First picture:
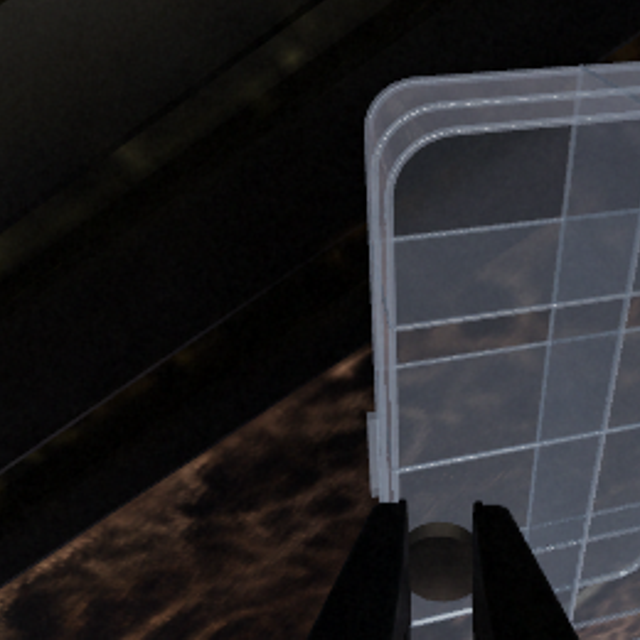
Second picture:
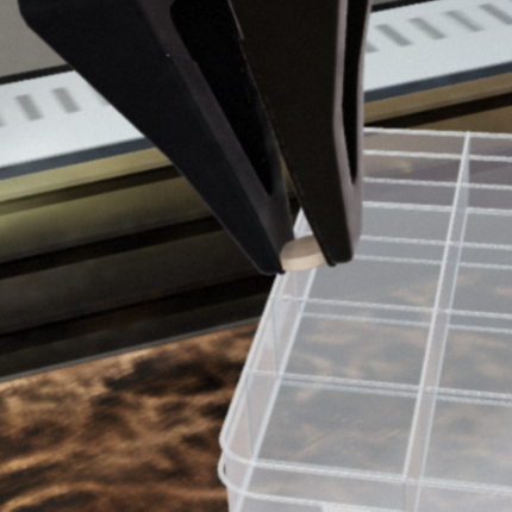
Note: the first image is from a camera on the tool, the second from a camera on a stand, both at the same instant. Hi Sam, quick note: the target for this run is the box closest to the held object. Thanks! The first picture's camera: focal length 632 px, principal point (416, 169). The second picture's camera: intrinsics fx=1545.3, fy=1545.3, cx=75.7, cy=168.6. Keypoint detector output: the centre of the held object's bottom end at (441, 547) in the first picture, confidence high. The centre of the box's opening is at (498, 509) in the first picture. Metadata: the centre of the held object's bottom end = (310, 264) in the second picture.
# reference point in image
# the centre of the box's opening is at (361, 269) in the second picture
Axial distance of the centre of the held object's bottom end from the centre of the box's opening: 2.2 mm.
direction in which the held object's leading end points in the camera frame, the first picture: [0.05, -0.29, 0.96]
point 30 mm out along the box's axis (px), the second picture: (359, 131)
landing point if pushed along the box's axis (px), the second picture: (310, 273)
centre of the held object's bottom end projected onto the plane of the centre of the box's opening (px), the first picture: (437, 533)
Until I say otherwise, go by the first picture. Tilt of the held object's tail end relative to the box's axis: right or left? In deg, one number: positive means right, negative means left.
-13
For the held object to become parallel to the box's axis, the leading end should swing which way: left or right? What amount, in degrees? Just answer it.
left, 13 deg
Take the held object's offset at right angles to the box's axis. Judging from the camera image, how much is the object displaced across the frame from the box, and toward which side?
9.8 mm toward the left
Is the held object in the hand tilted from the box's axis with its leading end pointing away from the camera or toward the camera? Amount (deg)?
away, 12 deg
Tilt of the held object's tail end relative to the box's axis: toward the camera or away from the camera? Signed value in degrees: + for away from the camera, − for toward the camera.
-12
